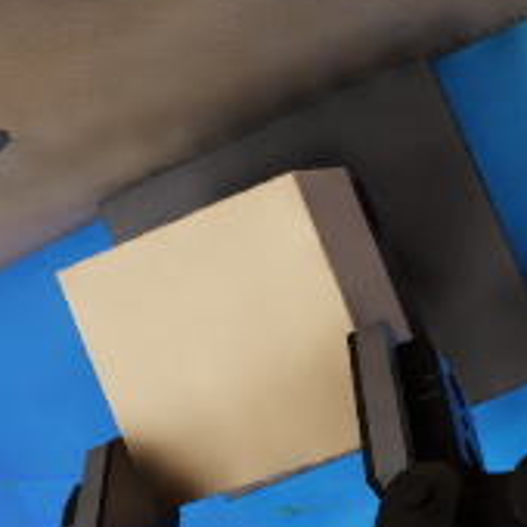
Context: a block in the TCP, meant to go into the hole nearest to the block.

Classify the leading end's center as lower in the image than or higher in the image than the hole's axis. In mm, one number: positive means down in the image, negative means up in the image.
-3
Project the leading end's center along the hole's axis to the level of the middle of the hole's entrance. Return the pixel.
(299, 302)
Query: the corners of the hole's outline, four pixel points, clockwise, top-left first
(173, 260), (360, 177), (443, 372), (254, 447)
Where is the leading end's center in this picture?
(285, 310)
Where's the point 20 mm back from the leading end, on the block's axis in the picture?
(261, 325)
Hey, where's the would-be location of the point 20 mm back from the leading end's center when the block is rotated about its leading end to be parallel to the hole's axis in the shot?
(268, 321)
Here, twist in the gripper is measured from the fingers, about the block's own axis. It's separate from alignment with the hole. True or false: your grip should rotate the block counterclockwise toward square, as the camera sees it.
True
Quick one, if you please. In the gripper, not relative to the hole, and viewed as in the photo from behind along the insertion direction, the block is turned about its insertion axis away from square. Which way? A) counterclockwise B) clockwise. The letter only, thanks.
B
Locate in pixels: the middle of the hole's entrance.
(306, 315)
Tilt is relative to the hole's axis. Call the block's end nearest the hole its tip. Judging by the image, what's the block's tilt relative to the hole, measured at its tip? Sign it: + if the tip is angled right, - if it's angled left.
4°
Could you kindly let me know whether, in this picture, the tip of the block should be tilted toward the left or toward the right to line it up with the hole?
The tip should be tilted toward the left.
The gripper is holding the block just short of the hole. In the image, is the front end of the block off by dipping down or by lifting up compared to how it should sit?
up
